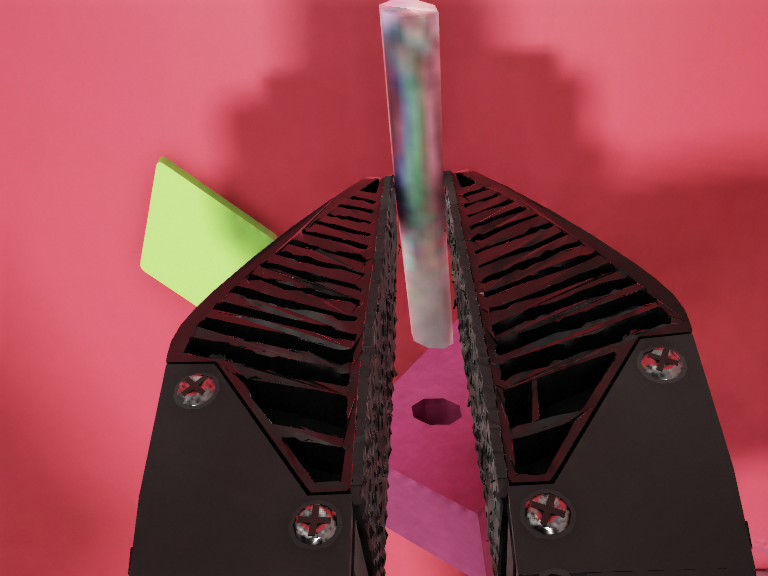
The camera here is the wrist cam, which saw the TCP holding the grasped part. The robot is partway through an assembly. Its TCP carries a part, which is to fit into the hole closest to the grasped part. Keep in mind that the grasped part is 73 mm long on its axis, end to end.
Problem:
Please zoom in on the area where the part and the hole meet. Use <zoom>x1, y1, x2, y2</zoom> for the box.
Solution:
<zoom>280, 140, 640, 500</zoom>
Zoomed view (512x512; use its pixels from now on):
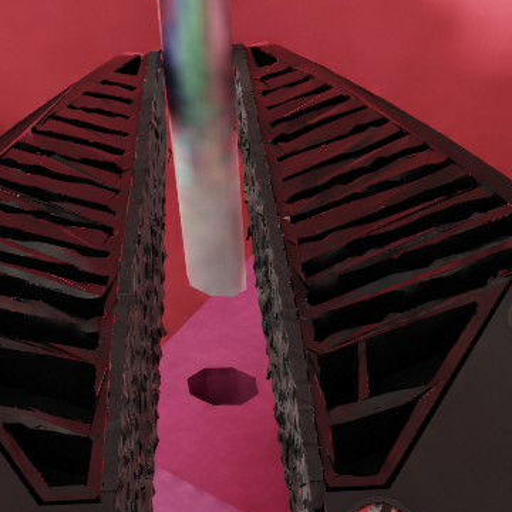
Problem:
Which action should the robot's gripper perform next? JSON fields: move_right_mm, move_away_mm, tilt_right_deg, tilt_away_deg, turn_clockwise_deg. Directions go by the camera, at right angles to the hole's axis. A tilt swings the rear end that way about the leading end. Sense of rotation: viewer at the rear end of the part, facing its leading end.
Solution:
{"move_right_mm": -1.6, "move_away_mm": 5.4, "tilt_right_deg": -3, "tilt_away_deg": 8, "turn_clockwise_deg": 0}
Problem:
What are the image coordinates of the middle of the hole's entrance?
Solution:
(222, 386)
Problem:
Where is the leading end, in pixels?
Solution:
(216, 281)
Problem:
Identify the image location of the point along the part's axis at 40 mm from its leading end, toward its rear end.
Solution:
(201, 65)
